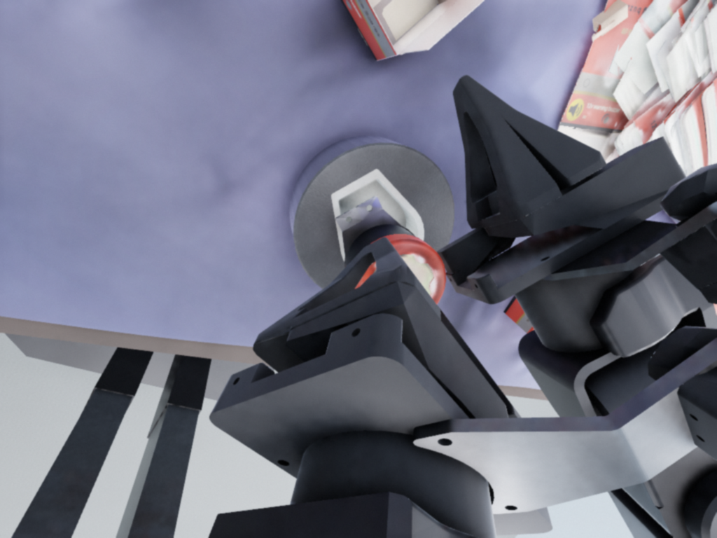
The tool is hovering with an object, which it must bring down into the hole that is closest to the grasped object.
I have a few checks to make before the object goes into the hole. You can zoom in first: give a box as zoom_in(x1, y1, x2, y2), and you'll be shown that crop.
zoom_in(280, 110, 470, 300)
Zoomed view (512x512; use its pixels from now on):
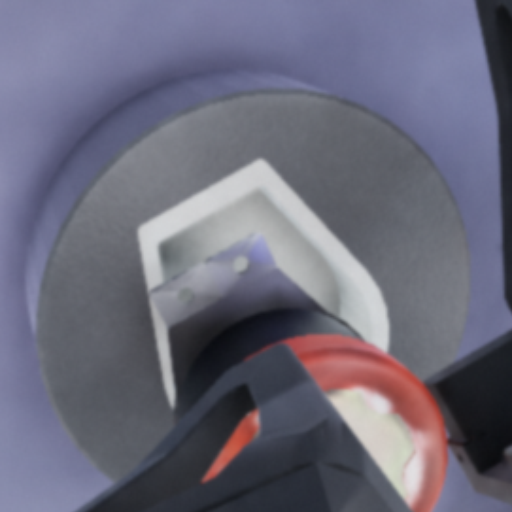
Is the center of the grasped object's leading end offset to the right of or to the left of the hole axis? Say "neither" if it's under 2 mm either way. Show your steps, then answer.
Leading end at [265, 382], hole at [265, 327]
Gap along the axis ≈ 30.0 mm
Pushed straight in, it lands at [232, 335]
Its miss has a component of 33.4 px left
Scale that way ≈ 3.64 px/mm
Offset = 33.4 / 3.64 = 9.2 mm
So: Left
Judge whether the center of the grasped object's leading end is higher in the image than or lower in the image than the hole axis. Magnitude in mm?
1.2 mm lower
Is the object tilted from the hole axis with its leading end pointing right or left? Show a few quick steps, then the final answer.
Leading end at [265, 382]
10 mm back along its center line: [276, 396]
If it were straight, that would be at [278, 400]
The difference has a component of 2.6 px left
At about 4.26 px/mm, that's 2.6 / 4.26 = 0.6 mm
Its tail end leans asin(0.6 / 10) = 3° that way, so its leading end points right
So: Right
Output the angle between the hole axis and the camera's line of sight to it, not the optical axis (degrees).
28
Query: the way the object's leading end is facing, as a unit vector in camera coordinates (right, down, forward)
[-0.18, -0.38, 0.91]
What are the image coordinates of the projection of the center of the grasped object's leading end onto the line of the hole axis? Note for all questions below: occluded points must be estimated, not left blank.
[302, 373]
